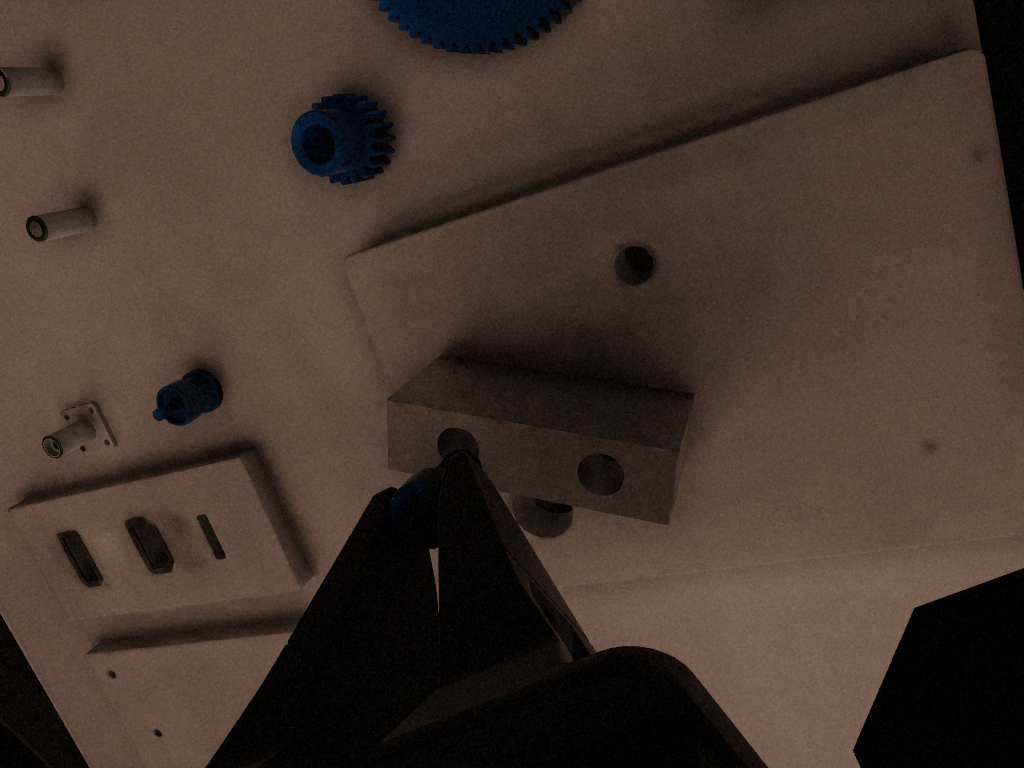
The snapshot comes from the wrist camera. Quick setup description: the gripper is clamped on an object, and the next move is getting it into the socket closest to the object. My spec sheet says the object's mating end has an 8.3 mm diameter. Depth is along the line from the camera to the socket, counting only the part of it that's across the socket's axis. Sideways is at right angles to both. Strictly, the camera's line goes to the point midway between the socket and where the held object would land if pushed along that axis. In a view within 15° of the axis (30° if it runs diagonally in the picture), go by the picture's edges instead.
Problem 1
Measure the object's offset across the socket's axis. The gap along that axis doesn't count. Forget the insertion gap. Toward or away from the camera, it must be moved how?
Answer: Away from the camera
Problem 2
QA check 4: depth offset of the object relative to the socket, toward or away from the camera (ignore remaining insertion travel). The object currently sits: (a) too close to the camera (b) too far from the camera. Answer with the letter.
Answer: a
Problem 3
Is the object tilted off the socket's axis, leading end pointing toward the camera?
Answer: no
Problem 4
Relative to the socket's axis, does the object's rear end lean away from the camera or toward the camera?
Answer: toward
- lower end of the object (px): (463, 467)
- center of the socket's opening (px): (458, 448)
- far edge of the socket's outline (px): (446, 462)
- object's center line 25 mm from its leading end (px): (428, 509)
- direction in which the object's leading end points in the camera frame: [0.19, -0.19, 0.96]
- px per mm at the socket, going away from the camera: 3.7
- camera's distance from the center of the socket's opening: 17.8 cm
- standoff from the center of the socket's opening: 0.0123 m
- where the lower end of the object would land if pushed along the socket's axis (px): (482, 443)
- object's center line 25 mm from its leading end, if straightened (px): (413, 528)
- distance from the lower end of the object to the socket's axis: 0.0064 m
